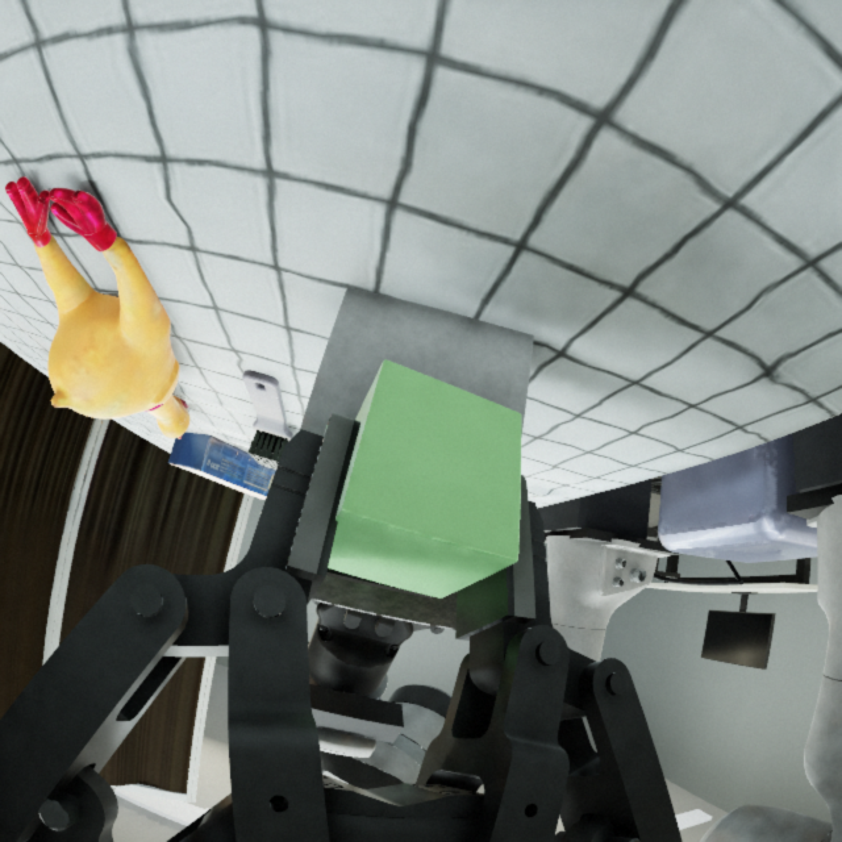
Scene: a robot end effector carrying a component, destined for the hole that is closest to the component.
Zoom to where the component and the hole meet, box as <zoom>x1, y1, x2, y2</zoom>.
<zoom>260, 400, 510, 650</zoom>
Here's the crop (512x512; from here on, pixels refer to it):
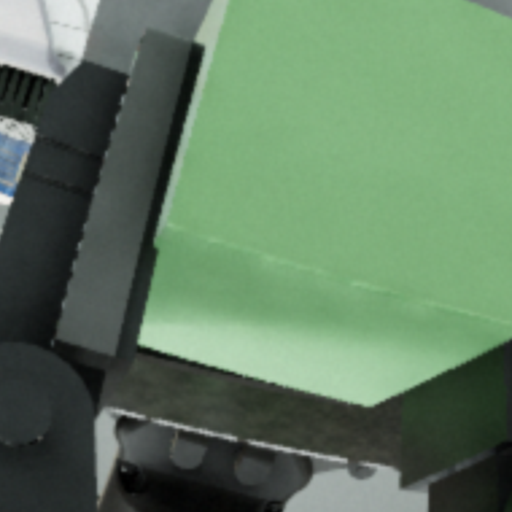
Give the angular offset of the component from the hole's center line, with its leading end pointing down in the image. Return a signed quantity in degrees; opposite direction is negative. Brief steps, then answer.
Leading end at x=267, y=240
30 mm back along its center line: x=361, y=136
If it were straight, that would be at x=286, y=217
The difference has a component of 86.2 px up in the image
At about 10.05 px/mm, that's 86.2 / 10.05 = 8.6 mm
Its rear end leans asin(8.6 / 30) = 17° that way, so its leading end points down in the image
Final answer: 17
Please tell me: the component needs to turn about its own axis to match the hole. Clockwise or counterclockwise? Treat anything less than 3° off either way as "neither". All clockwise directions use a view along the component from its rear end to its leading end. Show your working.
Across its leading end, its midline runs from x=138, y=199 to x=388, y=277
Matched to the hole, that would run from x=138, y=202 to x=388, y=274
So it's rolled about 2° clockwise
Final answer: neither
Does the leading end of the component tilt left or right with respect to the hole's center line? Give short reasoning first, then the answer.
Leading end at x=267, y=240
30 mm back along its center line: x=361, y=136
If it were straight, that would be at x=286, y=217
The difference has a component of 77.3 px right
At about 10.12 px/mm, that's 77.3 / 10.12 = 7.6 mm
Its rear end leans asin(7.6 / 30) = 15° that way, so its leading end points left
Final answer: left
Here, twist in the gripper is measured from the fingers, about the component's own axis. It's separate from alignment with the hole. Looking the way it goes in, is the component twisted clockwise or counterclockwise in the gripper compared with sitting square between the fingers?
It's twisted clockwise in the gripper.
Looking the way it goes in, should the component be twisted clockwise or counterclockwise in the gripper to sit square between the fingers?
It should be twisted counterclockwise in the gripper.
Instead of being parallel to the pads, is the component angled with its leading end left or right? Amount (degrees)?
0°
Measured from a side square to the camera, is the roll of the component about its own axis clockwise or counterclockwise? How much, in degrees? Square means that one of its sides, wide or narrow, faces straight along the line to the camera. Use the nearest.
27° counterclockwise
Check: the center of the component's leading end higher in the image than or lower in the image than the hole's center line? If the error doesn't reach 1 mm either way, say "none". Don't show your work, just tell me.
none
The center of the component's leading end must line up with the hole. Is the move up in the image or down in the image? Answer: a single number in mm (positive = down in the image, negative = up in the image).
0.2
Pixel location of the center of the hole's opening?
x=260, y=252
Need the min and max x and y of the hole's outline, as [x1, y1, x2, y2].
[105, 96, 407, 407]
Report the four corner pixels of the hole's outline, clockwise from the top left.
x=169, y=96, x=407, y=153, x=355, y=407, x=105, y=351
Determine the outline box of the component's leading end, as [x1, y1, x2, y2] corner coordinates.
[100, 82, 402, 408]
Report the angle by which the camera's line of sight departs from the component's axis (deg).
28
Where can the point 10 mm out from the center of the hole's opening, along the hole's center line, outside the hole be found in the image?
x=264, y=247
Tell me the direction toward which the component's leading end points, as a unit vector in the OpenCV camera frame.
[-0.37, 0.54, 0.76]
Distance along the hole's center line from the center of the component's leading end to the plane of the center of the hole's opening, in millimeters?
Unclear from nearly end-on: roughly 10 to 25 mm. A side view would settle it.
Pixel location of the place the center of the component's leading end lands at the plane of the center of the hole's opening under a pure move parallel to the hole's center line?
x=258, y=251
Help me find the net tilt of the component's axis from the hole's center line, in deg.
22
